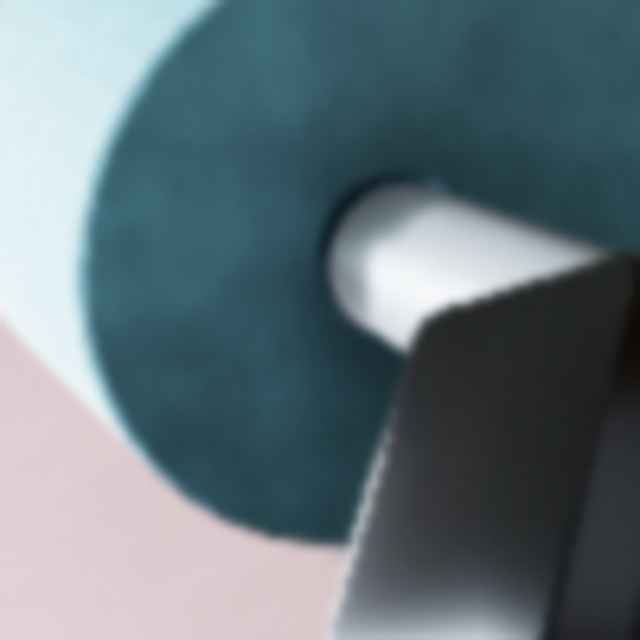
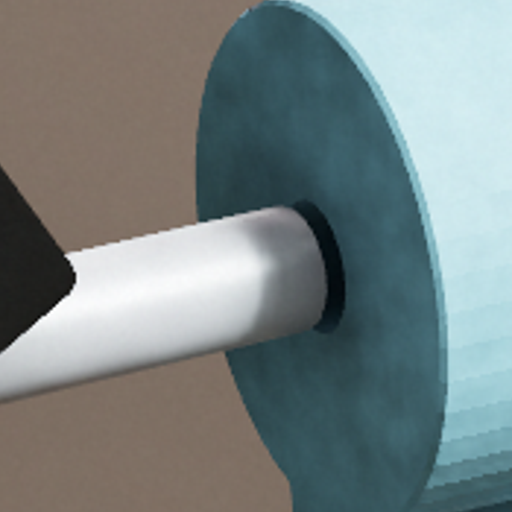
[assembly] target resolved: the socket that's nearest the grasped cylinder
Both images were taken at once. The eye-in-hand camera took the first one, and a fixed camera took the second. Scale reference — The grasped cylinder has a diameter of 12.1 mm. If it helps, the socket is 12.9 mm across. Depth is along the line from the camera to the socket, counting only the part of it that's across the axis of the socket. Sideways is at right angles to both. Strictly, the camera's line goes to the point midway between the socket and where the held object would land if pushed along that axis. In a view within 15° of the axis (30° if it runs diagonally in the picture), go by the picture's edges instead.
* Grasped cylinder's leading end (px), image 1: (400, 258)
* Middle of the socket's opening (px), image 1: (393, 250)
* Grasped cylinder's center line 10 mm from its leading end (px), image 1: (456, 283)
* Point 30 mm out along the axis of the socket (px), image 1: (599, 356)
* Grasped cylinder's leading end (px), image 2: (294, 267)
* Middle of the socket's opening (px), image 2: (313, 266)
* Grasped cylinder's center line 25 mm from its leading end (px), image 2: (64, 322)
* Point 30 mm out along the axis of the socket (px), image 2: (25, 327)
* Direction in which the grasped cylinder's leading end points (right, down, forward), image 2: [0.82, -0.18, 0.54]
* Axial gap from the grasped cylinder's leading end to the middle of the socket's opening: 2 mm
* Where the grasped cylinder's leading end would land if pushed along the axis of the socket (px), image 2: (314, 263)
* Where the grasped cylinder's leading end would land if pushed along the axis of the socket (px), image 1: (388, 251)
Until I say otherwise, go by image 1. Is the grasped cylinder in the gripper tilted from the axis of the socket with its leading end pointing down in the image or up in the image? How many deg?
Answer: Down, 1 degree
